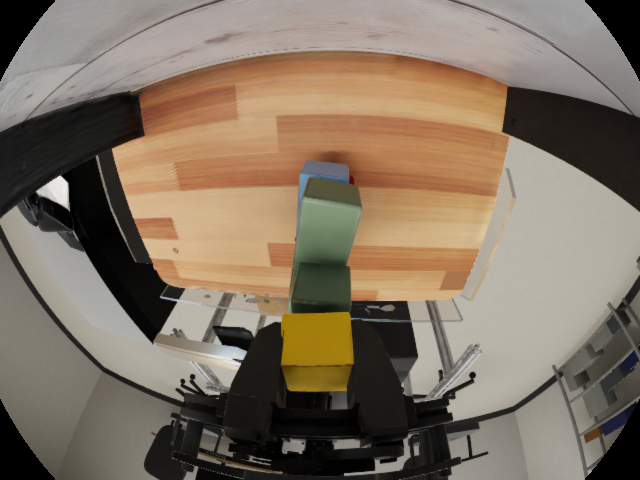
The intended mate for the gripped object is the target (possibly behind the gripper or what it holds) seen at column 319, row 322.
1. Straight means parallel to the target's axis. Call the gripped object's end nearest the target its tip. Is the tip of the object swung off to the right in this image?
No.
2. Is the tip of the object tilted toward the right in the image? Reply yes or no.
no
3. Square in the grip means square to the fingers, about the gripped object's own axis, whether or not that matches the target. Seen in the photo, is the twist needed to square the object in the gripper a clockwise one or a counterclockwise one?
It's a clockwise twist.
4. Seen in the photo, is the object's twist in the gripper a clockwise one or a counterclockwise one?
It's a counterclockwise twist.
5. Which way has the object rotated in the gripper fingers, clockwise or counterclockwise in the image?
Counterclockwise
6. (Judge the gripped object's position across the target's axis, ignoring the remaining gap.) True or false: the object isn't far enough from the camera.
True
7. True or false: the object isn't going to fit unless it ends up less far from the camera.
False
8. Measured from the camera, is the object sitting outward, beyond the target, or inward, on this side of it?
Inward
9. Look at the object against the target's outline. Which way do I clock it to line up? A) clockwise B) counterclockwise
A
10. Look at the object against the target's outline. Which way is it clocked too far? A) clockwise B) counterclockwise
B
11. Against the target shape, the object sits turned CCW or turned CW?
CCW
